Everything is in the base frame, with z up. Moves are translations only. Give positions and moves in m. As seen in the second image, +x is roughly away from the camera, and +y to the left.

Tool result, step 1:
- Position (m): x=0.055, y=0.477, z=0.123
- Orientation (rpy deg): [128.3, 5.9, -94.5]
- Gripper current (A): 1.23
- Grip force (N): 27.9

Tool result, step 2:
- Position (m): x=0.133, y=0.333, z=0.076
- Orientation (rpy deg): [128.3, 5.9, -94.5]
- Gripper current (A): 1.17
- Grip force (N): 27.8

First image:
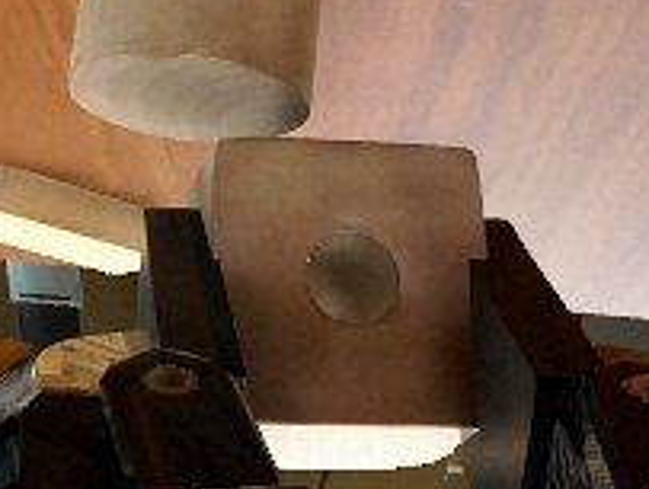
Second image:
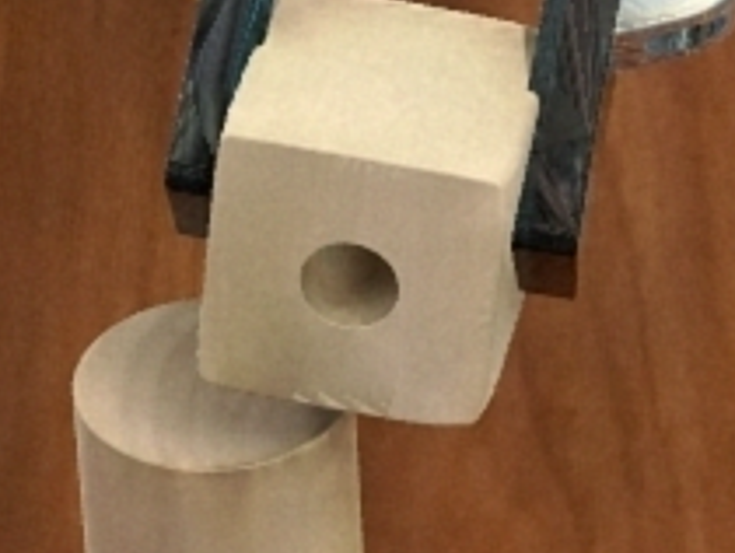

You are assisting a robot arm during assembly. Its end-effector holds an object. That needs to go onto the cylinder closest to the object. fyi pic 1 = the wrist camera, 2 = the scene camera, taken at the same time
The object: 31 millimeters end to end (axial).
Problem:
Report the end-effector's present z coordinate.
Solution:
0.076 m
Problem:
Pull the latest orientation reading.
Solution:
[128.3, 5.9, -94.5]
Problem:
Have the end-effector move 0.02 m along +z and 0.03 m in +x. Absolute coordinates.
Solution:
x=0.163, y=0.333, z=0.096
